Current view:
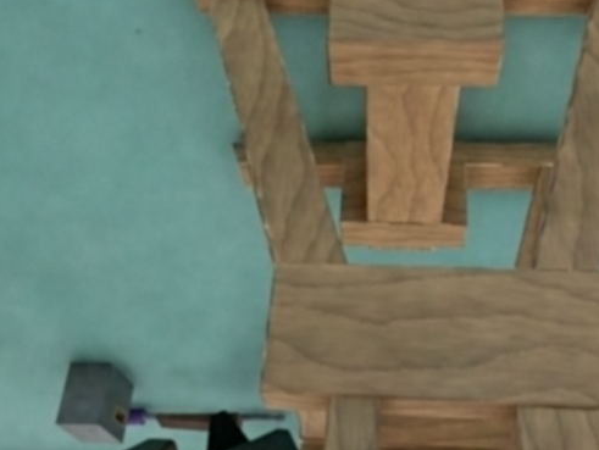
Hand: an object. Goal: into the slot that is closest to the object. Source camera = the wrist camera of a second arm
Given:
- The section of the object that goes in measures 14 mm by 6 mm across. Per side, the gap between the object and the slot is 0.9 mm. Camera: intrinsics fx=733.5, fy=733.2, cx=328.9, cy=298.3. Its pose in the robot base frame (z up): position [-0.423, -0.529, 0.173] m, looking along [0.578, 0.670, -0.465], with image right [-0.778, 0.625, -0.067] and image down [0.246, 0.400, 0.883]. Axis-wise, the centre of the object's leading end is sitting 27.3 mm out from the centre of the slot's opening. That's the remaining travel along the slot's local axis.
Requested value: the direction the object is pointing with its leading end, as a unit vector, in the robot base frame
[0.84, -0.54, 0.01]
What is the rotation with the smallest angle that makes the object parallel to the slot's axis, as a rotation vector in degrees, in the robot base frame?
[0, 0, 1]
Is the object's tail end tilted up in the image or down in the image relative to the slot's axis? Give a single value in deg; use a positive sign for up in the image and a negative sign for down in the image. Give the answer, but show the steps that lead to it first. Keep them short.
Leading end at (158, 421)
50 mm back along its center line: (233, 423)
If it were straight, that would be at (233, 423)
The difference has a component of 0.2 px up in the image
At about 1.59 px/mm, that's 0.2 / 1.59 = 0.1 mm
Its tail end leans asin(0.1 / 50) = 0° that way
So: 0
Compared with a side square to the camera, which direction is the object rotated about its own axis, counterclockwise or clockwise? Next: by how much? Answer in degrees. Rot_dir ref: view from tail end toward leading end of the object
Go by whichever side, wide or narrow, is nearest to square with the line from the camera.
clockwise, 26°
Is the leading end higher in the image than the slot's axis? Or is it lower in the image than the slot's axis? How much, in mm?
lower, 2.1 mm
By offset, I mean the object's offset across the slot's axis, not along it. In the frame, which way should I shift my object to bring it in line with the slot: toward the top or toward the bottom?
top
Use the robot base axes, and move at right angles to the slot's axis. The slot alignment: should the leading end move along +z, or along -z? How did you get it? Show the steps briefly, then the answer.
Move down in the image ≈ -2.1 mm, along [0.17, 0.26, 0.95]
Move farther from the camera ≈ 2.7 mm, along [0.51, 0.80, -0.31]
z: -2.1 × 0.95 + 2.7 × -0.31 = -2.8 mm
So: -z
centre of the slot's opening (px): (120, 416)
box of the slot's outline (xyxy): [114, 406, 125, 426]
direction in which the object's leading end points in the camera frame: [-0.99, -0.01, 0.12]
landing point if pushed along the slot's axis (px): (118, 419)
